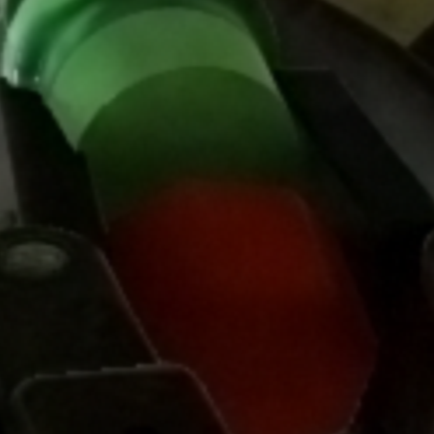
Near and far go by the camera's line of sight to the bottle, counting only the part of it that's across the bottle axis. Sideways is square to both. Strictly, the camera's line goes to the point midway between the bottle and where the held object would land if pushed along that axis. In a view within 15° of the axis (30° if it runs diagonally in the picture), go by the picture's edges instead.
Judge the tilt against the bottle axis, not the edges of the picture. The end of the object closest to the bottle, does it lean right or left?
It leans right.
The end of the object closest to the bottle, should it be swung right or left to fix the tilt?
It should be swung left.
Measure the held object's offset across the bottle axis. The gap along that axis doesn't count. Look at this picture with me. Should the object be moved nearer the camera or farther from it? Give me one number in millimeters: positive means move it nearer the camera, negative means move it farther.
+7 mm
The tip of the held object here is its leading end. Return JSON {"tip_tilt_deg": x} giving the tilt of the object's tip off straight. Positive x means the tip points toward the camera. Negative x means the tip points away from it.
{"tip_tilt_deg": 5}
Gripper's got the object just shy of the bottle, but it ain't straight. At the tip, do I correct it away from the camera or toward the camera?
Away
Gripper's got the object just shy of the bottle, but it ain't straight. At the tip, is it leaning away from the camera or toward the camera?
Toward
